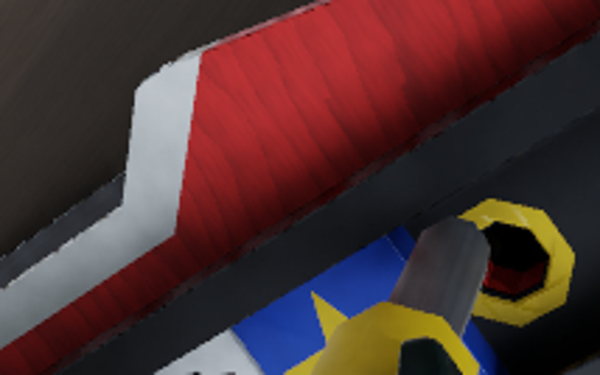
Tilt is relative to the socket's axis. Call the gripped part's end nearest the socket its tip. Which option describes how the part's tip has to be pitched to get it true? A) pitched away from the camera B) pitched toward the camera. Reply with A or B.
A
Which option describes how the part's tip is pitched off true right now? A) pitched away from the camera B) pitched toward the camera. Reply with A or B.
B
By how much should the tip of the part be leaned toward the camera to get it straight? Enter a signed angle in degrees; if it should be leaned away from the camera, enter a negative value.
-6°
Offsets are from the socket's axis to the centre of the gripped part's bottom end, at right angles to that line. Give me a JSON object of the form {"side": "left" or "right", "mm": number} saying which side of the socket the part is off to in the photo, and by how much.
{"side": "left", "mm": 6.8}
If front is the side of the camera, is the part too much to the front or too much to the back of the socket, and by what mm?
Too much to the front, 5.3 mm.
